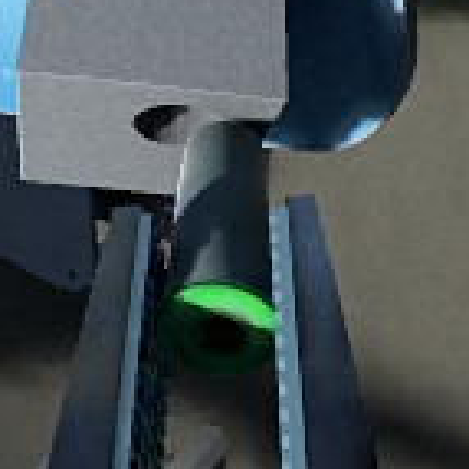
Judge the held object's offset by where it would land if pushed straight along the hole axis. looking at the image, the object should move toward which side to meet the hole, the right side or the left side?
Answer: the left side
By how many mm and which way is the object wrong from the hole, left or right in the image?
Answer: 11.0 mm right
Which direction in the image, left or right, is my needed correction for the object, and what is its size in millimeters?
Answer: Left, 11.0 mm
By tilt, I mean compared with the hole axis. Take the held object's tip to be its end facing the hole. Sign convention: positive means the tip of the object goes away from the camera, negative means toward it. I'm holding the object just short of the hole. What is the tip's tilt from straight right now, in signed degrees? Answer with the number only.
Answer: 39
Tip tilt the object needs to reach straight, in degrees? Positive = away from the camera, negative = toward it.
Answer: -39°
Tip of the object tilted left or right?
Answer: Right
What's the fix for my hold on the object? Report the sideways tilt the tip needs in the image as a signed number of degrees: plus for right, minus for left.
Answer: -2°
